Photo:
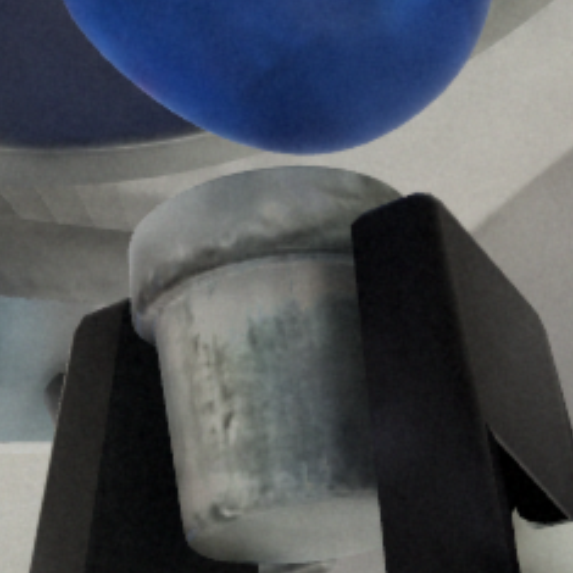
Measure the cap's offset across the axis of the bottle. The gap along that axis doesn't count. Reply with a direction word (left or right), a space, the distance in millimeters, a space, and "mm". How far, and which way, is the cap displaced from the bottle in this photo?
left 9.5 mm

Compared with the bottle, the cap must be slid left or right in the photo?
Right

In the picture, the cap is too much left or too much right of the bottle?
Too much left

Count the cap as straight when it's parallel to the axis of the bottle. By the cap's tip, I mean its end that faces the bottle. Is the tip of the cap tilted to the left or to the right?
The tip is tilted to the right.

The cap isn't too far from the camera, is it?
Yes, it is.

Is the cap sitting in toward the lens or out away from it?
out
